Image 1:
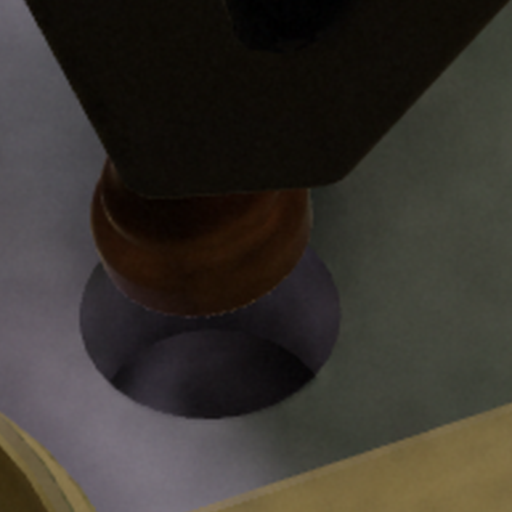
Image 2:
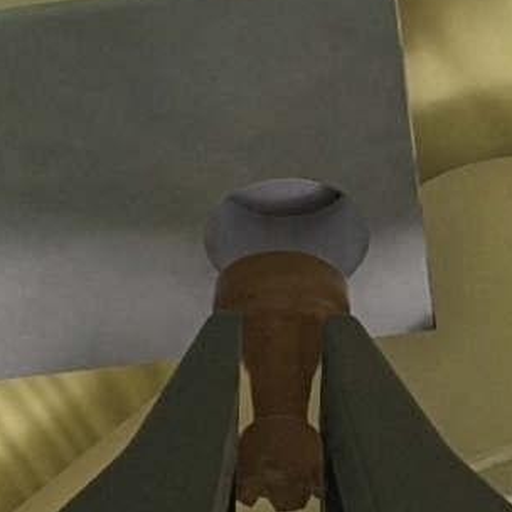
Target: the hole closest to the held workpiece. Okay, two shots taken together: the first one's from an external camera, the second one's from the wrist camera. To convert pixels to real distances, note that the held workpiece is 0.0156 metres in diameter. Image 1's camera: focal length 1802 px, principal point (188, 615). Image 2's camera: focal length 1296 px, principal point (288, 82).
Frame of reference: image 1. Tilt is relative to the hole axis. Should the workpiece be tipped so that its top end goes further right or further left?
right
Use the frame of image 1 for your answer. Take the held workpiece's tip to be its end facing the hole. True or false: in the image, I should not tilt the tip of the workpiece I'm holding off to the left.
False
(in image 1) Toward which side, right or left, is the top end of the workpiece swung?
left
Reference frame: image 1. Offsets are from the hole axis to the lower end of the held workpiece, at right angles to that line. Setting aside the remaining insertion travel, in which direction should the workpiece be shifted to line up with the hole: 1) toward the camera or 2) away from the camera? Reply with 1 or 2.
1
